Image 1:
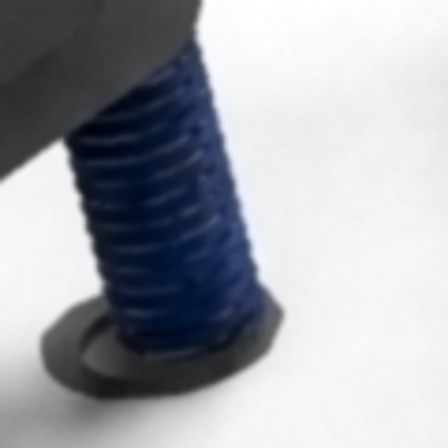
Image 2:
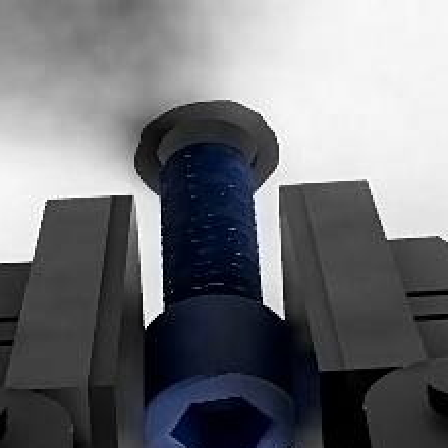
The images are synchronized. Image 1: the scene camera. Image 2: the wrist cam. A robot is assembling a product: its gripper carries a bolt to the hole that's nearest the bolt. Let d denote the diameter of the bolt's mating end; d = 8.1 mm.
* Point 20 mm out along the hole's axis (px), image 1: x=89, y=1
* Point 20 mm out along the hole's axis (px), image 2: x=215, y=333
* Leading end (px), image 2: x=205, y=172
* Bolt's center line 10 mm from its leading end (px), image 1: x=148, y=160
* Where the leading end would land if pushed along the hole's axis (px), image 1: x=192, y=331
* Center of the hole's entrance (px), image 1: x=161, y=334
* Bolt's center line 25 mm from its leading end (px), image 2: x=218, y=394
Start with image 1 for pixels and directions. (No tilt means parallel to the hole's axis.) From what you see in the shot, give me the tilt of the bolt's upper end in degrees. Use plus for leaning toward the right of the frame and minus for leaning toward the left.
-2°
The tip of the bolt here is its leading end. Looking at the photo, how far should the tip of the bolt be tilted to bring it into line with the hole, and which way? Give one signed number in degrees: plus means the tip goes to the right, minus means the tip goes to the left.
-2°
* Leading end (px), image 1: x=191, y=323
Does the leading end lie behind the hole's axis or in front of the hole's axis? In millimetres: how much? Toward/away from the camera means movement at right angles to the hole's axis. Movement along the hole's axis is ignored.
In front, 0.3 mm
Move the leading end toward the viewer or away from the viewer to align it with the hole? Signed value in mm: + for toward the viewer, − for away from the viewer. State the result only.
-0.3
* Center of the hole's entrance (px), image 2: x=207, y=155
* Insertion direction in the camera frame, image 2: [-0.03, -0.60, 0.80]
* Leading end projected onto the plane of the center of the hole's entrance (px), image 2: x=205, y=168
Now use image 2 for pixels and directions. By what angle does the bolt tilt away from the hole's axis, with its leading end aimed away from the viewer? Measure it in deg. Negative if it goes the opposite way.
2
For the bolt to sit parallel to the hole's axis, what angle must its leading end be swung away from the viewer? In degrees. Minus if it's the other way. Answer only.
-2
